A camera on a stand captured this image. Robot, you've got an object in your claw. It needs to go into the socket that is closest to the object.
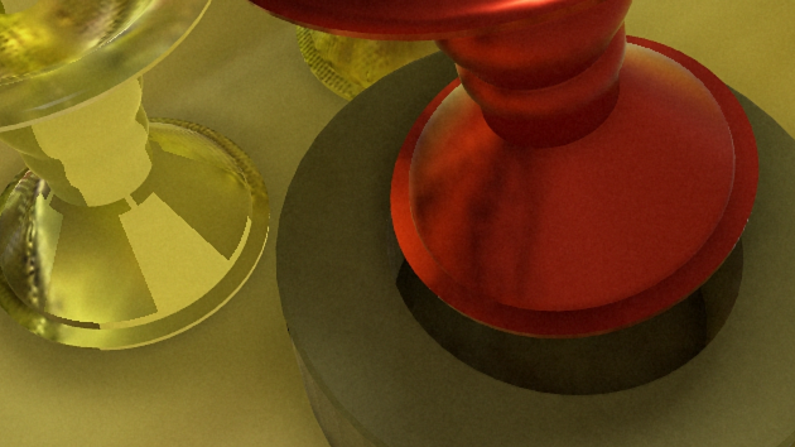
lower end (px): (567, 176)
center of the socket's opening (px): (563, 233)
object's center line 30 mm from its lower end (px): (542, 61)
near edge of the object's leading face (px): (538, 339)
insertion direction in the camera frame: [0.00, 0.54, 0.84]
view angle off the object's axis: 36.0 degrees
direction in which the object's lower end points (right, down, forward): [0.24, 0.49, 0.84]
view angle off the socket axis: 35.8 degrees
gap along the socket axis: 12.5 mm
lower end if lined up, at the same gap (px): (572, 192)
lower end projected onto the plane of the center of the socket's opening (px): (559, 217)
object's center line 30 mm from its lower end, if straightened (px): (590, 51)

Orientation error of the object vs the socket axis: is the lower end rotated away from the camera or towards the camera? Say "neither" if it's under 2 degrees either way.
away

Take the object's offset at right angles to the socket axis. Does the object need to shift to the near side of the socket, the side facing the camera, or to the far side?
near

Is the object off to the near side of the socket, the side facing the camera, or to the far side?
far

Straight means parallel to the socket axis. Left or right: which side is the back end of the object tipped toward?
Left

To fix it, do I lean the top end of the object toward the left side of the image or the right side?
Right side

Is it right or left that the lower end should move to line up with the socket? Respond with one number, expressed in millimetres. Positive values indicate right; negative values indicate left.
1.4

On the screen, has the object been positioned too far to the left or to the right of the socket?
It has been positioned too far to the left.
